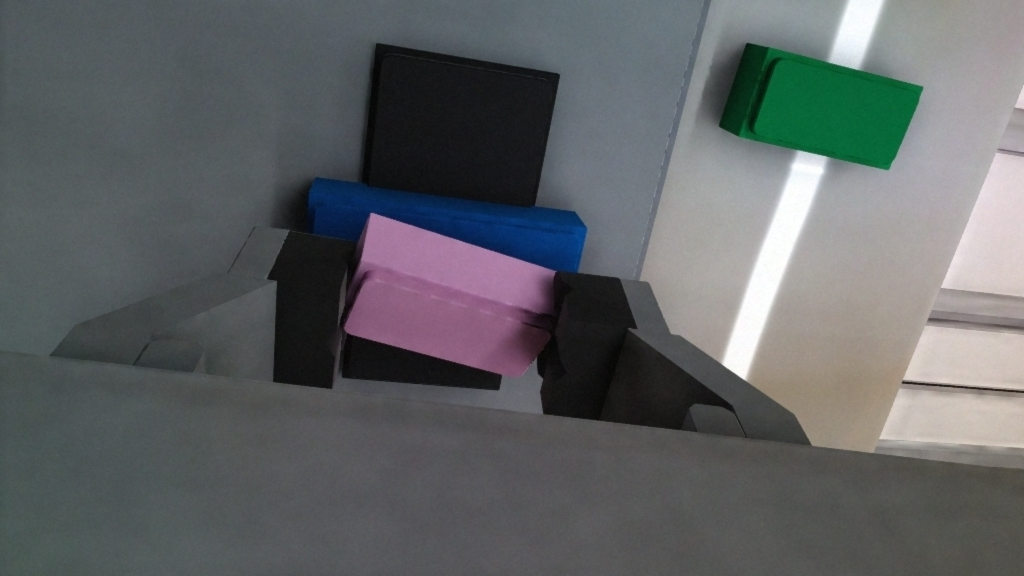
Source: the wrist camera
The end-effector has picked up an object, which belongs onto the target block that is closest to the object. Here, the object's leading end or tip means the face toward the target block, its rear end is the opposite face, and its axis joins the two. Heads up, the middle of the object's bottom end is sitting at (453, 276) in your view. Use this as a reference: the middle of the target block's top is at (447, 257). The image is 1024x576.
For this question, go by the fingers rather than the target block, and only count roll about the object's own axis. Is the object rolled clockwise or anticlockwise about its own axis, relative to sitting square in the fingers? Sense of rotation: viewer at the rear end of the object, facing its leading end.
clockwise
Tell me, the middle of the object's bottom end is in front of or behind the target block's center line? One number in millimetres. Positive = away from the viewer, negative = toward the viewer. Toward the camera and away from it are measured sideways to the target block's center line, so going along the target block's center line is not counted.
-0.3
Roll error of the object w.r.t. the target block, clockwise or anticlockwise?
clockwise
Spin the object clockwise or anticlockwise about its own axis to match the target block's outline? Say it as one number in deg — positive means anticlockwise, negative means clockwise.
12
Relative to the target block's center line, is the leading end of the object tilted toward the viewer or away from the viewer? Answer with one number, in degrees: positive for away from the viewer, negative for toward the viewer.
-24
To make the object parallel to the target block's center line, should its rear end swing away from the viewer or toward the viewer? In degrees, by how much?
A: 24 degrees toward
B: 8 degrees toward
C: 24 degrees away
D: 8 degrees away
A
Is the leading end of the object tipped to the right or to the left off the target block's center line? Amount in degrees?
right, 11 degrees
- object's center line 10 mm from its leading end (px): (448, 324)
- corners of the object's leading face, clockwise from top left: (370, 212), (564, 273), (523, 330), (343, 278)
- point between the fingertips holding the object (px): (451, 289)
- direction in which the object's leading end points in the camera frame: [0.01, -0.75, 0.67]
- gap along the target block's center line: 9.2 mm
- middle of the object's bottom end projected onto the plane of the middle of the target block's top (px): (449, 256)
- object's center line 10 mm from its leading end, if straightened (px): (457, 301)
